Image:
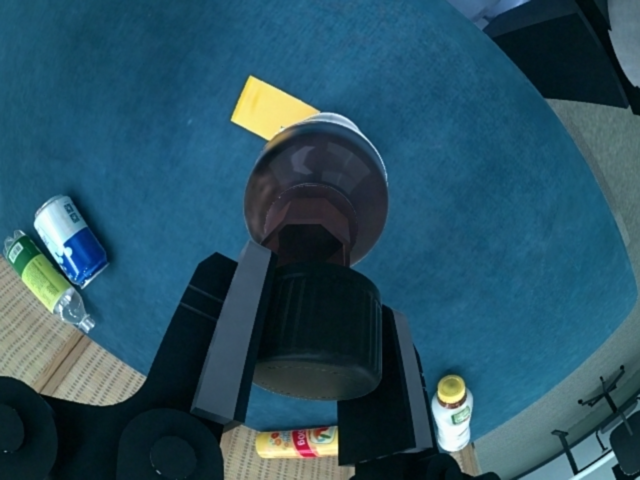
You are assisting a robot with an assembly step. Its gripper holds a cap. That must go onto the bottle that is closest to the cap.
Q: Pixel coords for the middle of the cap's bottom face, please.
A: [318, 304]
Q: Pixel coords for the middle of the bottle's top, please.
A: [305, 260]
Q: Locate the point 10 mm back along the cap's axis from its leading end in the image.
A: [313, 342]
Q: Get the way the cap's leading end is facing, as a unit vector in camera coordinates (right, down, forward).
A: [0.10, -0.70, 0.71]
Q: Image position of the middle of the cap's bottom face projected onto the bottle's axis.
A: [299, 287]
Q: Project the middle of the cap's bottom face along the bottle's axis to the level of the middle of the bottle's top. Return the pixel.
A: [321, 275]
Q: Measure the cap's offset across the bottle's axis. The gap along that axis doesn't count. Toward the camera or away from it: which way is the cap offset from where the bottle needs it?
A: Away
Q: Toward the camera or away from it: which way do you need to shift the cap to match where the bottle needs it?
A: Toward
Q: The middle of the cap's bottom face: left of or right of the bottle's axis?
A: right
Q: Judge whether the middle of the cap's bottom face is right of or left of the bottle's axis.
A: right
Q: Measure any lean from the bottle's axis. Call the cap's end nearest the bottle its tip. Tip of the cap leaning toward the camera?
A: Yes
